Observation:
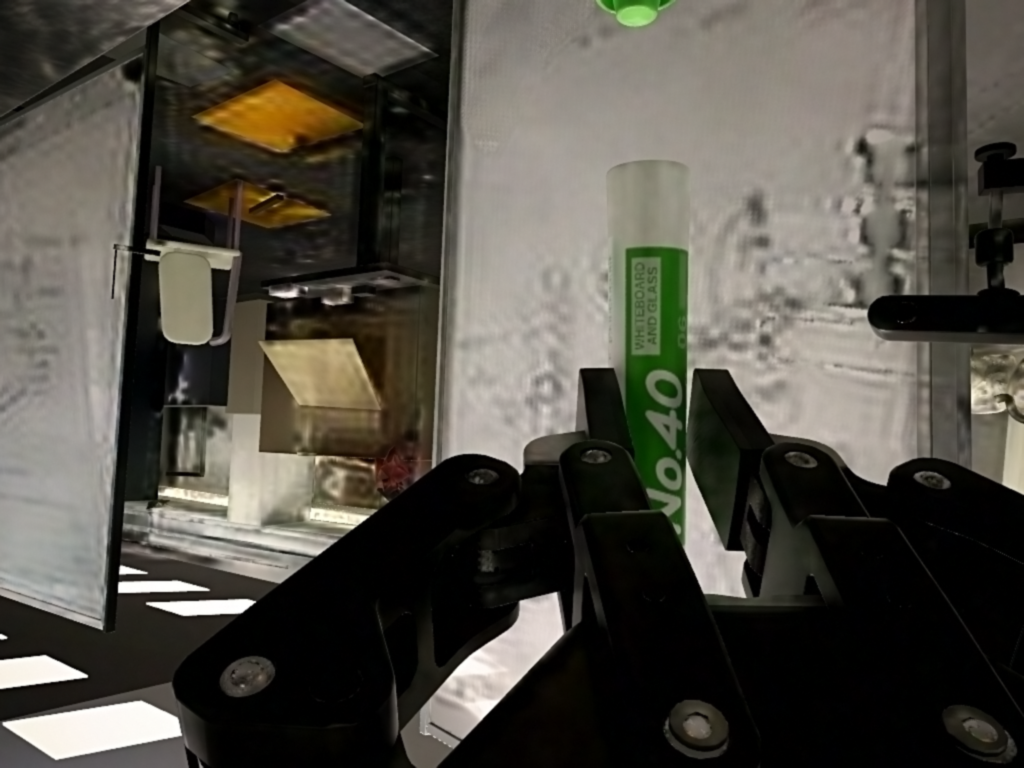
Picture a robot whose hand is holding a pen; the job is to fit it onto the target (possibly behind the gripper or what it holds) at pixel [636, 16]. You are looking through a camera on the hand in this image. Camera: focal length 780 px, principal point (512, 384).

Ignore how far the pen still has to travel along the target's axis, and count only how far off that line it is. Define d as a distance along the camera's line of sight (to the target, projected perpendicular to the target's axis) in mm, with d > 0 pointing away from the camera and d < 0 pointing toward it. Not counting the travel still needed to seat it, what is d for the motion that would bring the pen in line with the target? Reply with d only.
-5
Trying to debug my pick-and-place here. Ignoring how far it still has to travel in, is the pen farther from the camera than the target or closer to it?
Farther
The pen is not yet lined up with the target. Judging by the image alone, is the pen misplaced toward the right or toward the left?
Toward the right
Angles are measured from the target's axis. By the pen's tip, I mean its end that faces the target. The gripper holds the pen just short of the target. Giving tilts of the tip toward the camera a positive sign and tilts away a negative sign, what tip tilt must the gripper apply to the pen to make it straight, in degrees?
-4°
